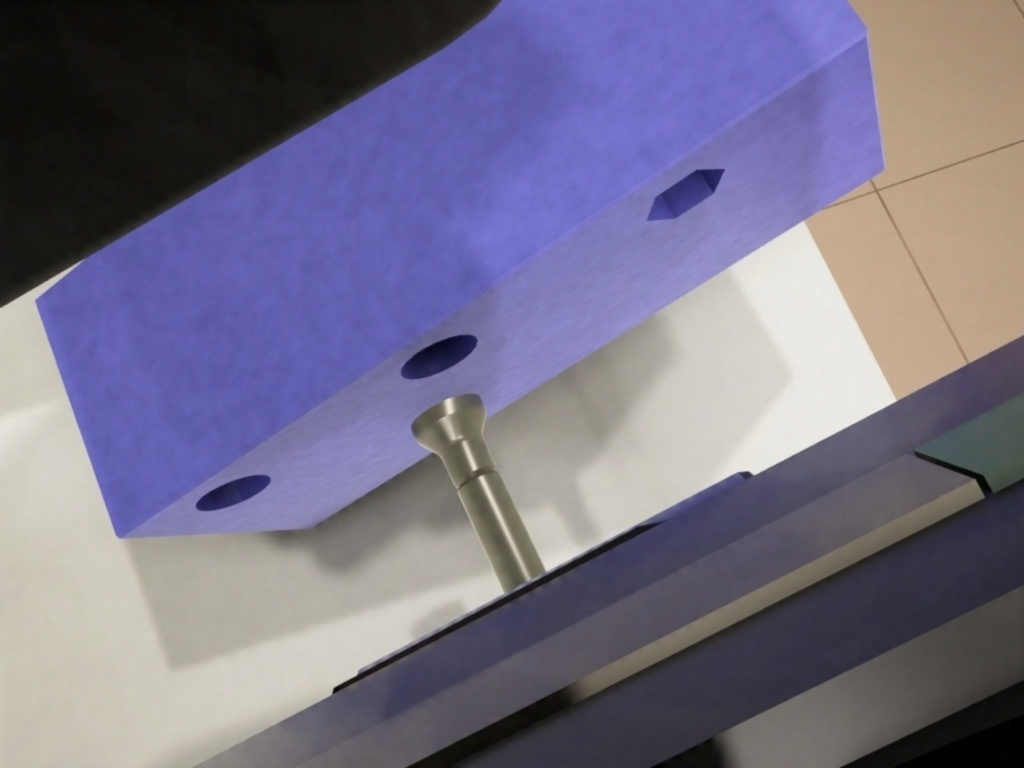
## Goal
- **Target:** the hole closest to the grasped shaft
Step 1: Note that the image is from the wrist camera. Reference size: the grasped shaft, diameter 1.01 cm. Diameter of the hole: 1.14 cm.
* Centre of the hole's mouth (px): (439, 357)
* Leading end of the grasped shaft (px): (444, 410)
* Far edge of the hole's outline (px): (445, 370)
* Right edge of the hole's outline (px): (477, 339)
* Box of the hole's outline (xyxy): [400, 334, 477, 379]
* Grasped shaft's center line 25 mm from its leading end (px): (525, 582)
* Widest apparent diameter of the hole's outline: 84 px
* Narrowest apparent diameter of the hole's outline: 29 px
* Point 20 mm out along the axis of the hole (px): (502, 487)
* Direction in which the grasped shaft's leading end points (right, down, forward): [-0.43, -0.85, 0.32]
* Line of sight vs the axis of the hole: 69.8°

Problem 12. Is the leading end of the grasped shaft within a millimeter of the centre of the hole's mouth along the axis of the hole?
No
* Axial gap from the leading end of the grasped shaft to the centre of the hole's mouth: 0.0072 m
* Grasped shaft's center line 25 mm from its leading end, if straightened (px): (526, 582)
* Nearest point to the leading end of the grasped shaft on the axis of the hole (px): (461, 403)
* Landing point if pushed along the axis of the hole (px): (422, 364)

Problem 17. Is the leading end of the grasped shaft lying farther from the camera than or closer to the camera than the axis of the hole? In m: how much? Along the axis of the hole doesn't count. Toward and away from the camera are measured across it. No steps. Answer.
Closer, 0.0003 m

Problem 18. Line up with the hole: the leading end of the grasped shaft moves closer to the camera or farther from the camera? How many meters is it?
Farther, 0.0003 m

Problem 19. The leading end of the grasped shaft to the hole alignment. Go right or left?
Right

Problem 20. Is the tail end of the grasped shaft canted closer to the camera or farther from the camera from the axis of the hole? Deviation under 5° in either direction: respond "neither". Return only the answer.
neither

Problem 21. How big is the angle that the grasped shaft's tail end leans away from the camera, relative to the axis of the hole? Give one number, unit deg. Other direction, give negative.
-1.5
